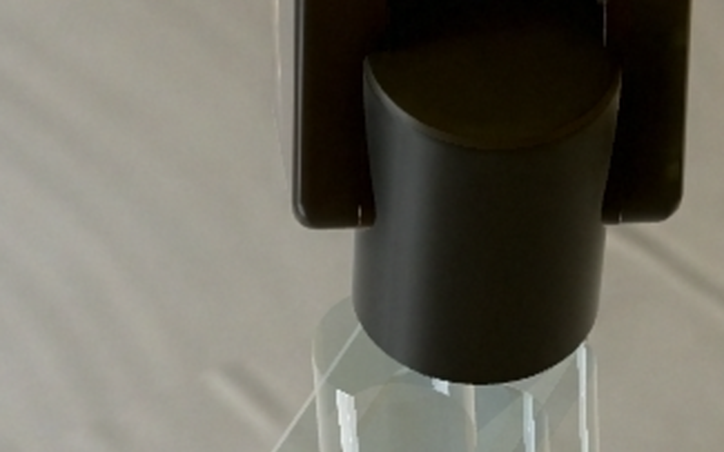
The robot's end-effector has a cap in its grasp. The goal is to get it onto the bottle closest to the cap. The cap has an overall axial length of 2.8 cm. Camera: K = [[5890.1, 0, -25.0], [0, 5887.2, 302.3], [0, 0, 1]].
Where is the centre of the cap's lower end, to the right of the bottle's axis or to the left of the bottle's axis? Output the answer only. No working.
right

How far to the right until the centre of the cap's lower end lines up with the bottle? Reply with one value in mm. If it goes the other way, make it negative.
-6.7

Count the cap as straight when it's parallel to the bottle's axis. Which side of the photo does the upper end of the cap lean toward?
The right.

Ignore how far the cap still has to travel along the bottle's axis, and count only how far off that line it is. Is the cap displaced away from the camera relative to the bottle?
No

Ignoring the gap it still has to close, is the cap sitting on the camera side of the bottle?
Yes

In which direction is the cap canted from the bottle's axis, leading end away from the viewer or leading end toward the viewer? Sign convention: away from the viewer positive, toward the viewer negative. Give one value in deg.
+2

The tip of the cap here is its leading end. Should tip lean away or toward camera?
toward

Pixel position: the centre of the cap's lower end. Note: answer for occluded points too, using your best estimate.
[475, 289]

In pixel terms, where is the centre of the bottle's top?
[391, 343]

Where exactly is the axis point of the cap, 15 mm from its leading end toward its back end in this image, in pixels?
[484, 159]

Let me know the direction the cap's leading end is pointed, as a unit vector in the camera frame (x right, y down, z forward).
[0.02, 0.65, 0.76]

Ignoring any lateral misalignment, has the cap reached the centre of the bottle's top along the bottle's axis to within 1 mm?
no

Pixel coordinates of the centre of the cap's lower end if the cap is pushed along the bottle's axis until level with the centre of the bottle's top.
[478, 348]
